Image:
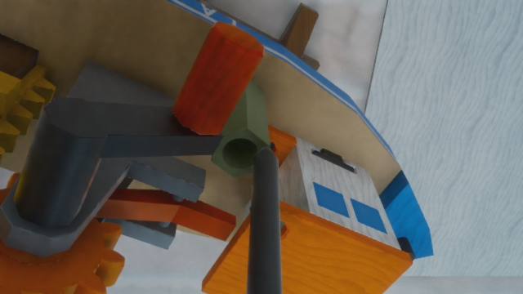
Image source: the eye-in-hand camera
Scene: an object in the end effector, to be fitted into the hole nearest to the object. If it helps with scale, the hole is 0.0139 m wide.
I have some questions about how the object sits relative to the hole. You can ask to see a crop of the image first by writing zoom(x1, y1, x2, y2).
zoom(190, 80, 350, 240)
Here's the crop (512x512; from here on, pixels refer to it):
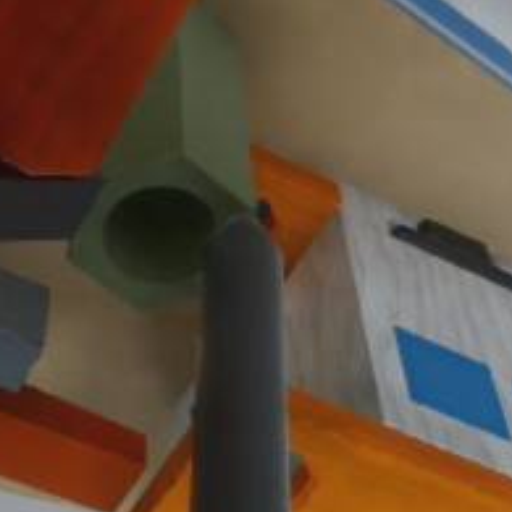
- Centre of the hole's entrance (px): (160, 236)
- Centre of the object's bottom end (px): (242, 228)
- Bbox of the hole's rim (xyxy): [102, 186, 219, 283]
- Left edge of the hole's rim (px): (101, 239)
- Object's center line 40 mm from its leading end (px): (240, 459)
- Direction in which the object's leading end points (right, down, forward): [0.02, -0.53, 0.85]
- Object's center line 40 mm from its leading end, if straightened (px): (266, 462)
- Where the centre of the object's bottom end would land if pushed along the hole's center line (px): (242, 220)
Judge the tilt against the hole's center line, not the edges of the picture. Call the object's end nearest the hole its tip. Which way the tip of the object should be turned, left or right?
It should be turned to the left.
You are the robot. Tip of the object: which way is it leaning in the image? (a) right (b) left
a
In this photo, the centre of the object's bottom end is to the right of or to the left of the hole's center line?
Right
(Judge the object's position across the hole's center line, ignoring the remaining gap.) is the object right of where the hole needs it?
yes
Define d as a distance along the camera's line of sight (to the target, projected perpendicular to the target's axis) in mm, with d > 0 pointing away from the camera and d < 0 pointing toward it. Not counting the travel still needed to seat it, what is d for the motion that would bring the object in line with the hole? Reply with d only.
2
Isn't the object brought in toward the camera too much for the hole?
Yes
